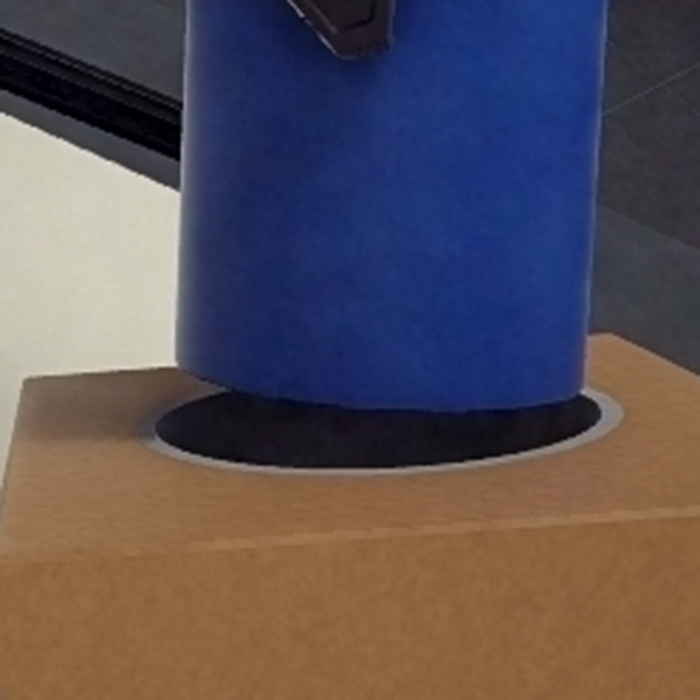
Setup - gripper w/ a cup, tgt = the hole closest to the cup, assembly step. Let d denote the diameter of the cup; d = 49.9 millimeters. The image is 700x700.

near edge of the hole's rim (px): [375, 469]
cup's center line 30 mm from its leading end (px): [385, 129]
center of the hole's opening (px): [372, 415]
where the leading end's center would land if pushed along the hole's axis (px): [376, 409]
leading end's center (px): [374, 369]
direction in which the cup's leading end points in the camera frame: [-0.03, 1.00, 0.09]
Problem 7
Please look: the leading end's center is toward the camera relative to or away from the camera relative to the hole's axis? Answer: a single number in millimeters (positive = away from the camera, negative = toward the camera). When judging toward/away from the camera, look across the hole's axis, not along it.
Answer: 3.1
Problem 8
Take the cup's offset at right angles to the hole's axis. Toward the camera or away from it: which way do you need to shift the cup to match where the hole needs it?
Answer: Toward
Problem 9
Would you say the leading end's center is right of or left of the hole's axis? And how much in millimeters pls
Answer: right, 0.6 mm
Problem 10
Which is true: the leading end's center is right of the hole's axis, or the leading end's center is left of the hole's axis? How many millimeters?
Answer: right, 0.6 mm
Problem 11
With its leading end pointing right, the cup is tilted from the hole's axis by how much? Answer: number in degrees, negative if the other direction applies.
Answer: -6
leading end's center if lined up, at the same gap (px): [369, 374]
